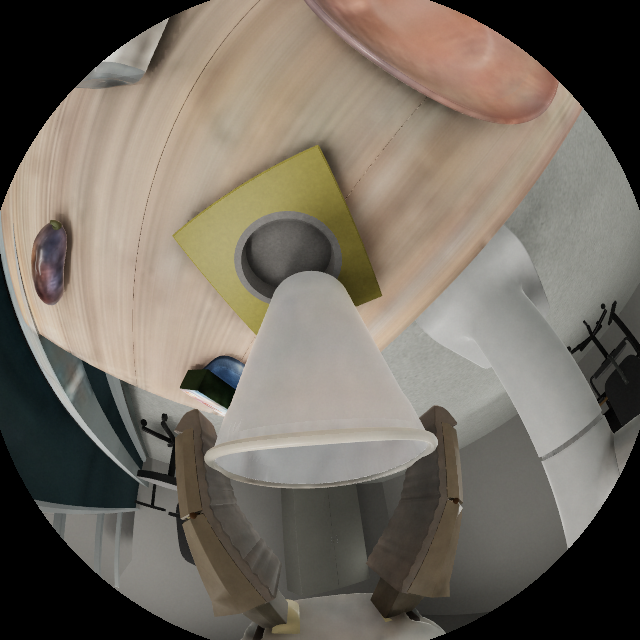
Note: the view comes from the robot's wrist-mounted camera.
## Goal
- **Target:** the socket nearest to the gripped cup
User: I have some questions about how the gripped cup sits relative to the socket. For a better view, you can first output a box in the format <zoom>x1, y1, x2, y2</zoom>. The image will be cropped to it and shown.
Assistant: <zoom>60, 160, 450, 550</zoom>
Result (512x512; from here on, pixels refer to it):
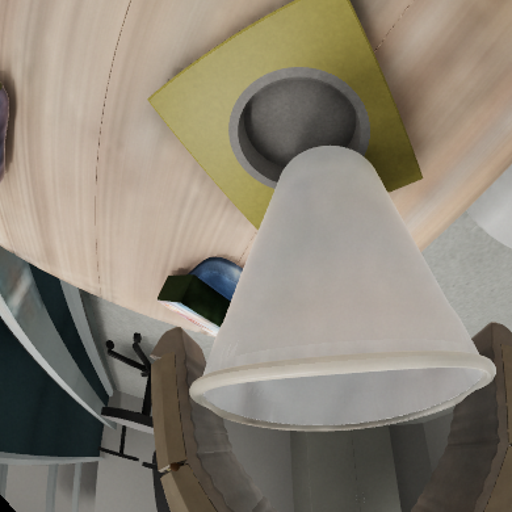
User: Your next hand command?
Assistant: Move the gripped cup 16.6 mm to the left and 33.3 mm nearer to the camera. Then slide it straight in.
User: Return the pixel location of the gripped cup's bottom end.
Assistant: [328, 188]
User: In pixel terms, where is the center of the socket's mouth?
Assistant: [299, 136]
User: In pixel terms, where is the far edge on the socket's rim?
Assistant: [302, 186]
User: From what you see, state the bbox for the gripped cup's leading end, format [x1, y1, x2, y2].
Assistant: [279, 144, 377, 223]
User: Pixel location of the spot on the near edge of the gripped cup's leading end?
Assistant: [328, 144]
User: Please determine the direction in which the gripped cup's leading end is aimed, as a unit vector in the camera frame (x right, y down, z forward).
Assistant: [-0.08, -0.67, 0.74]
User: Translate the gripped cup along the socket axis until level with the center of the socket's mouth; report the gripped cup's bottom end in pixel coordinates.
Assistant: [328, 182]
